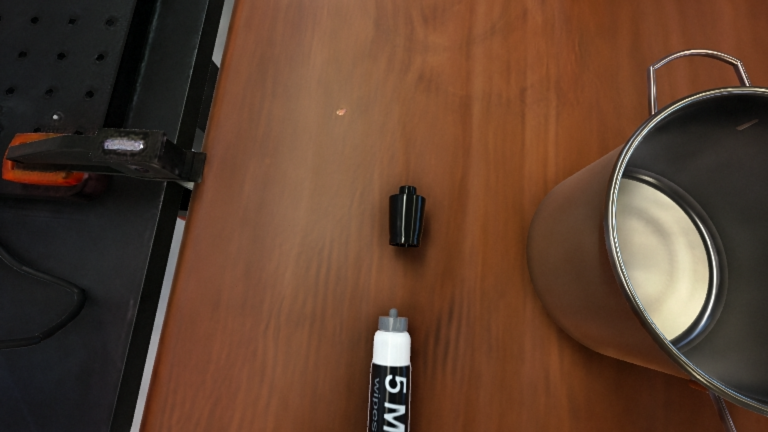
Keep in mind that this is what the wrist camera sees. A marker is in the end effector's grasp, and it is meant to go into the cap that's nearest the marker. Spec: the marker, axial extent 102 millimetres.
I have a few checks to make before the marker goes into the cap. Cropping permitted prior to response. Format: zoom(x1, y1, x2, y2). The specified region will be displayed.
zoom(280, 202, 510, 432)
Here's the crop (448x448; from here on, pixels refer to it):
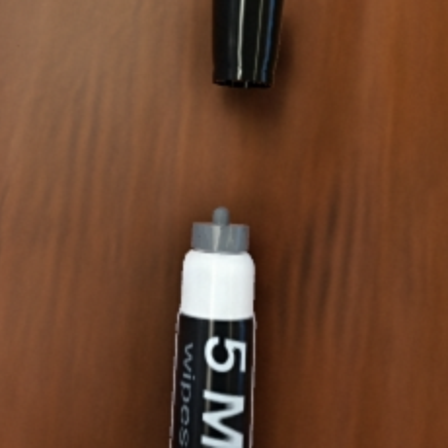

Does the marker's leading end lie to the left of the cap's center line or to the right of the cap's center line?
left

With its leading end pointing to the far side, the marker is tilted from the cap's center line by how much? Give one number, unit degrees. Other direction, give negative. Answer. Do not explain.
+2
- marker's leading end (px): (221, 207)
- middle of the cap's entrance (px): (242, 84)
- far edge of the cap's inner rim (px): (242, 88)
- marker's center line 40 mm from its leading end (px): (213, 396)
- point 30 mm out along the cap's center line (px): (235, 212)
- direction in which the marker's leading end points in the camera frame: [0.05, -0.97, 0.24]
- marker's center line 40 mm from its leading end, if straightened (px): (209, 393)
